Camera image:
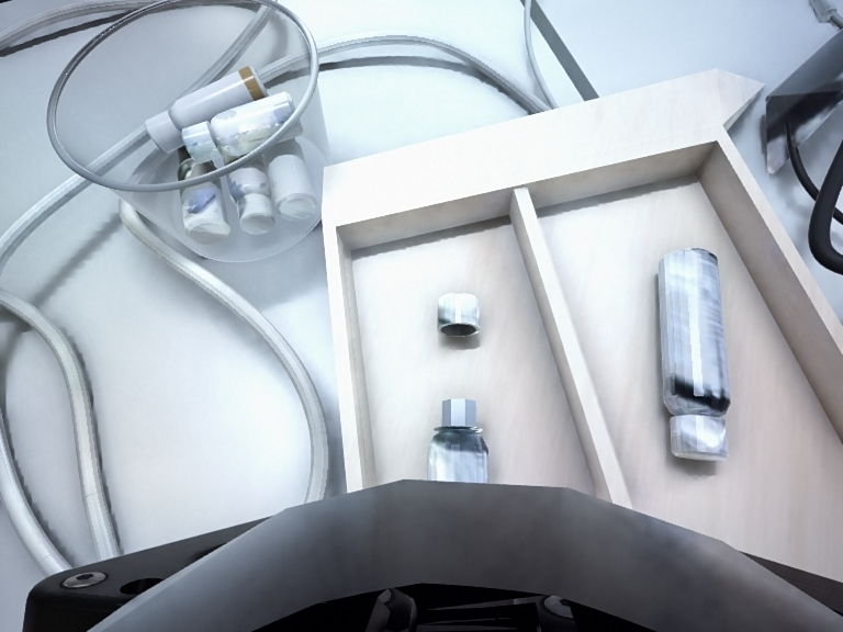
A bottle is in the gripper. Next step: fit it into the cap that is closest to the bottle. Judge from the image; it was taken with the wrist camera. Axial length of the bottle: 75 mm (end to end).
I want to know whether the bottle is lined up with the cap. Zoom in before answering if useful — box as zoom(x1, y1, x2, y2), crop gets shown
zoom(390, 290, 650, 550)
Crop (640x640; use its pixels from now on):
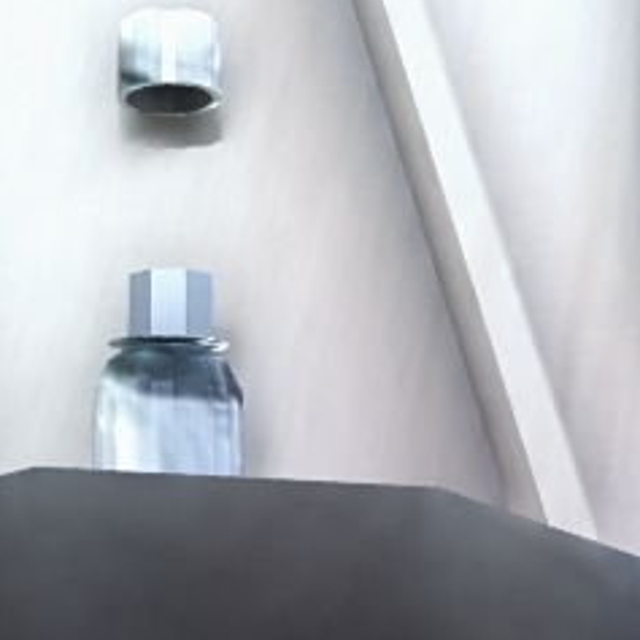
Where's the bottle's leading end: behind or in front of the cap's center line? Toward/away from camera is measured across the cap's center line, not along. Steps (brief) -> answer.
Leading end at (171, 277), cap at (169, 99)
Gap along the axis ≈ 31.8 mm
Pushed straight in, it lands at (169, 80)
Its miss has a component of 18.7 px toward the viewer
Scale that way ≈ 2.07 px/mm
Offset = 18.7 / 2.07 = 9.0 mm
=> in front
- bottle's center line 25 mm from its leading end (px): (172, 451)
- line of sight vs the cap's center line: 71°
